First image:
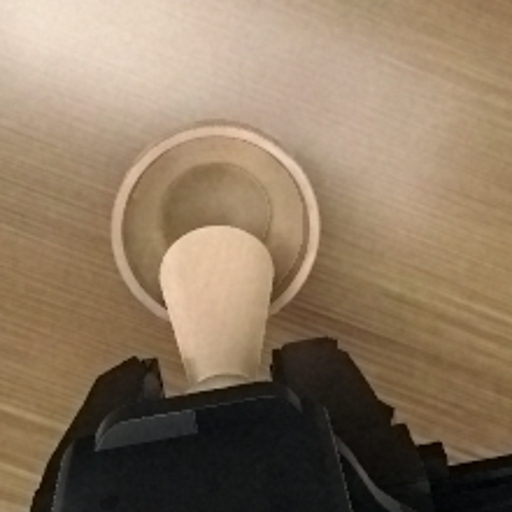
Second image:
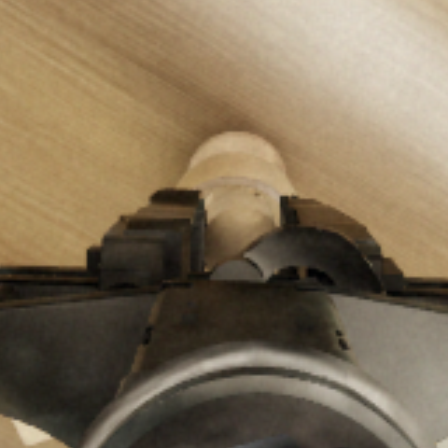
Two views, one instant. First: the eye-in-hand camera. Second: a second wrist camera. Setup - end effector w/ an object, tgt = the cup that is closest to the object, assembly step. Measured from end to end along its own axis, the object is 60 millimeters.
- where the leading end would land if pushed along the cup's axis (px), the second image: (238, 219)
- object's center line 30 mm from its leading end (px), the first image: (222, 361)
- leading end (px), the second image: (237, 229)

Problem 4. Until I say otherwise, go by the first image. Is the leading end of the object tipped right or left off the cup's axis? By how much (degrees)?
left, 1°
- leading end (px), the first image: (216, 273)
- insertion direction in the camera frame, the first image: [-0.10, -0.03, 0.99]
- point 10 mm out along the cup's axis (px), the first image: (216, 235)
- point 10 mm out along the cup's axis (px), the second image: (232, 259)

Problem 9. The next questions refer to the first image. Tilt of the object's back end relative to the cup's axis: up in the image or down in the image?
down

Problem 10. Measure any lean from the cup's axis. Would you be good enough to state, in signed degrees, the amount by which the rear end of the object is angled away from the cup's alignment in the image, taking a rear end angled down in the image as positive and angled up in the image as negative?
+23°
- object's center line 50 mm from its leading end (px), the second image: (241, 246)
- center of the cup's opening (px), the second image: (233, 243)

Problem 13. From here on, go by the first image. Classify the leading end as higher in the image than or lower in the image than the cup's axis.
lower

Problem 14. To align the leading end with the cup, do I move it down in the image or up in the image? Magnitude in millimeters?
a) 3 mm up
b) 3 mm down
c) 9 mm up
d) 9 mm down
c
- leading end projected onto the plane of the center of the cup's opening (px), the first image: (216, 268)
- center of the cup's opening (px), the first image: (216, 229)
